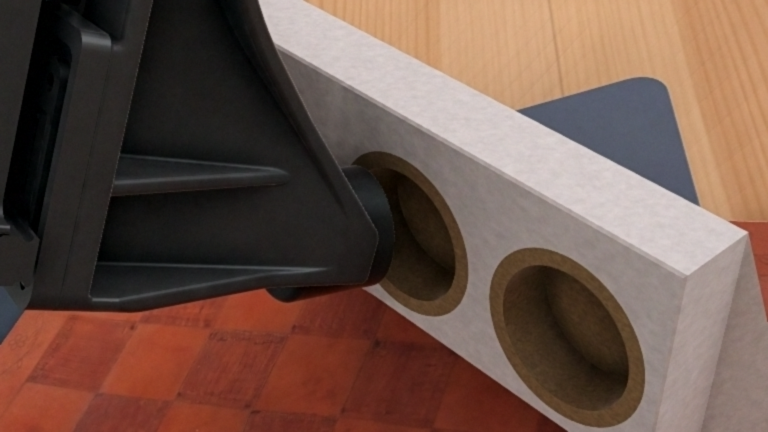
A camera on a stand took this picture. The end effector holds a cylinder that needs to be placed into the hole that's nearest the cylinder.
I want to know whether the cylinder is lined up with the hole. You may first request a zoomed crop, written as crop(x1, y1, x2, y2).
crop(230, 70, 520, 360)
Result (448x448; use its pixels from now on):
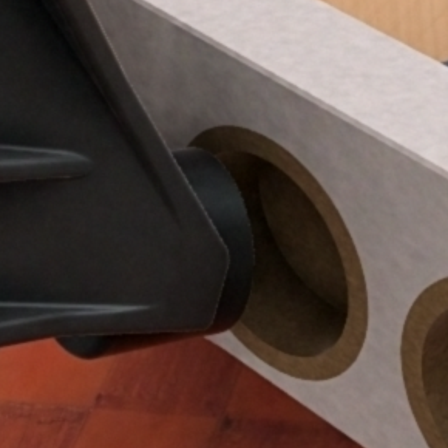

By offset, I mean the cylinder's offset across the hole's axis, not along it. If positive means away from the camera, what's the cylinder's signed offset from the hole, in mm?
+3.9 mm
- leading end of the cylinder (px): (205, 240)
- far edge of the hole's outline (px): (213, 283)
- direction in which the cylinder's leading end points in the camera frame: [0.85, -0.14, 0.51]
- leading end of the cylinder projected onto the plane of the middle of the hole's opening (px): (233, 224)
